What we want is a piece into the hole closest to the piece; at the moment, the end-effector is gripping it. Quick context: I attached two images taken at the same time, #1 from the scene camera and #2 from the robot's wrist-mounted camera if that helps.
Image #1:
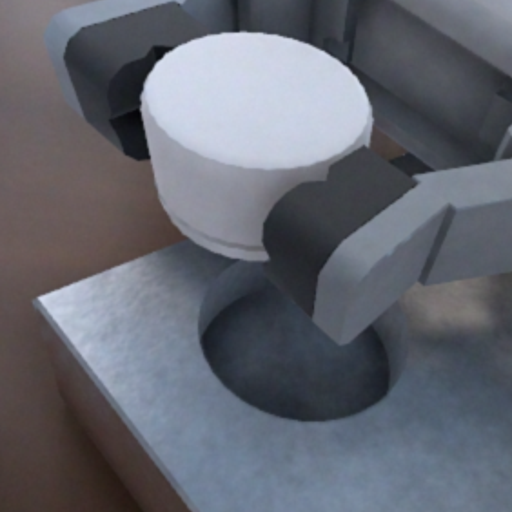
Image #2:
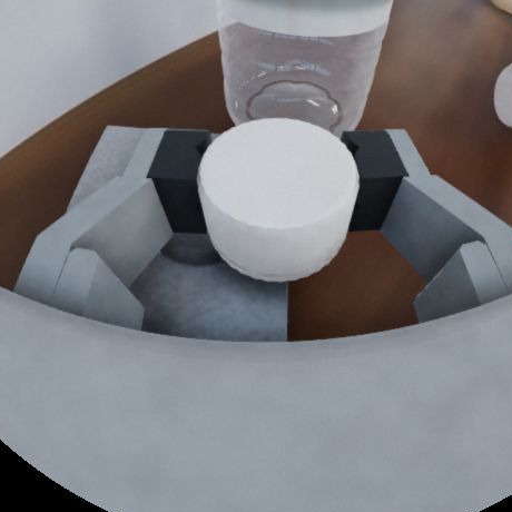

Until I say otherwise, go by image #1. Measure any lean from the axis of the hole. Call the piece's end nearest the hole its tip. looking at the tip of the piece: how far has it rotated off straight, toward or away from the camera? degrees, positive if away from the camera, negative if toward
+8°
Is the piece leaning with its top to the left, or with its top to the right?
Top to the left
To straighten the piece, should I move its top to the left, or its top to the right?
Top to the right
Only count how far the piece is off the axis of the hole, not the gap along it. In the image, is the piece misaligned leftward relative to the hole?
Yes
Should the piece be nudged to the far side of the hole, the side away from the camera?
No
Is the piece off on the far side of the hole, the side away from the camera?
Yes
